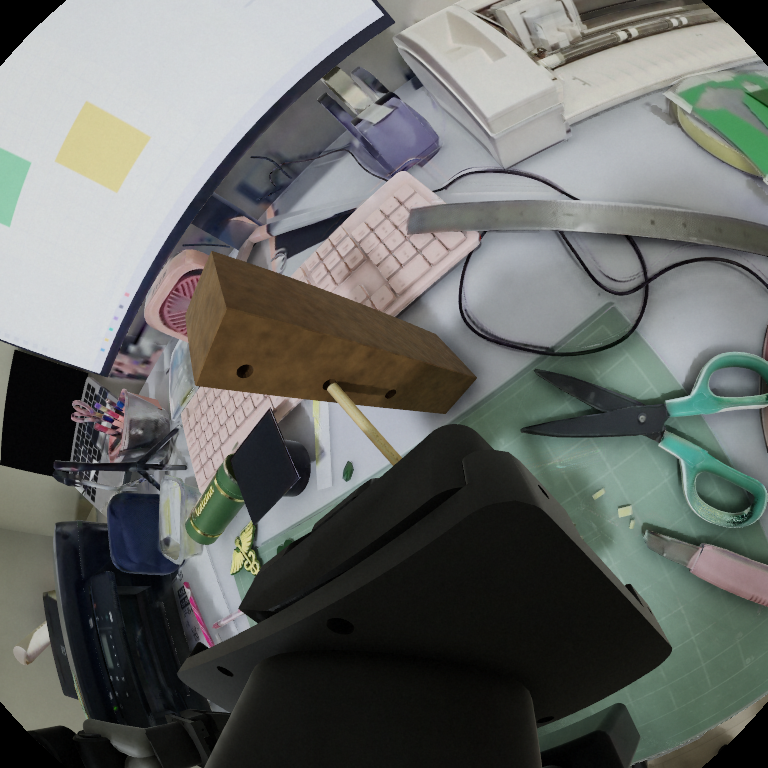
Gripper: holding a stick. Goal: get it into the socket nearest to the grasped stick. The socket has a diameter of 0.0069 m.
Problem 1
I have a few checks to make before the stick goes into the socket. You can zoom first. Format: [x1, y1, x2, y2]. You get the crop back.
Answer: [280, 340, 380, 440]
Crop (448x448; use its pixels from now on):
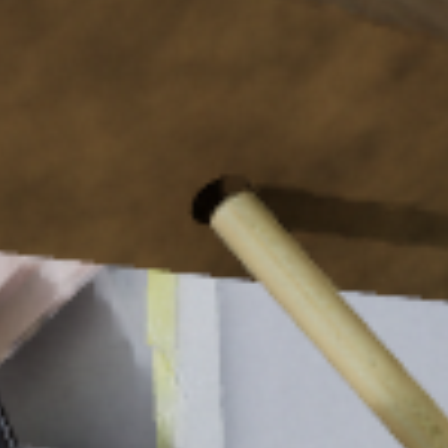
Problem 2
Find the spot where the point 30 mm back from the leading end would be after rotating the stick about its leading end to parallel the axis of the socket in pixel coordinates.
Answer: (361, 428)
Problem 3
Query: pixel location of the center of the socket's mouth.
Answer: (222, 200)
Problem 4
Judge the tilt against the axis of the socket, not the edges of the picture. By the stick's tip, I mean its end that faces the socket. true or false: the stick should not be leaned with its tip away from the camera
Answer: false
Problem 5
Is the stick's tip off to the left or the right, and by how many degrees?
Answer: The left, 10°
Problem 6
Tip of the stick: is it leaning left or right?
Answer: Left.
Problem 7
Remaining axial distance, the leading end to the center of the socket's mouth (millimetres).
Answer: 0.9 mm
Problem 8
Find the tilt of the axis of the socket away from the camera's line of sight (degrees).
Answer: 51 degrees
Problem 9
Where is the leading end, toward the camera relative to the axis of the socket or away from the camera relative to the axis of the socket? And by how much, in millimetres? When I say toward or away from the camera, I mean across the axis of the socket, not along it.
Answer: 0.0 mm
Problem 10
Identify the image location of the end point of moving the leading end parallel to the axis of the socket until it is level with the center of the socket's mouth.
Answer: (224, 198)
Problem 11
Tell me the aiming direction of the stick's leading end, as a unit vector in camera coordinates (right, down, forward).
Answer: [-0.66, -0.73, 0.18]
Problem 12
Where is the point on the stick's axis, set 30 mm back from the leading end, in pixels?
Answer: (422, 428)
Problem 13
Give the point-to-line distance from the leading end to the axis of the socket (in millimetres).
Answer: 0.3 mm
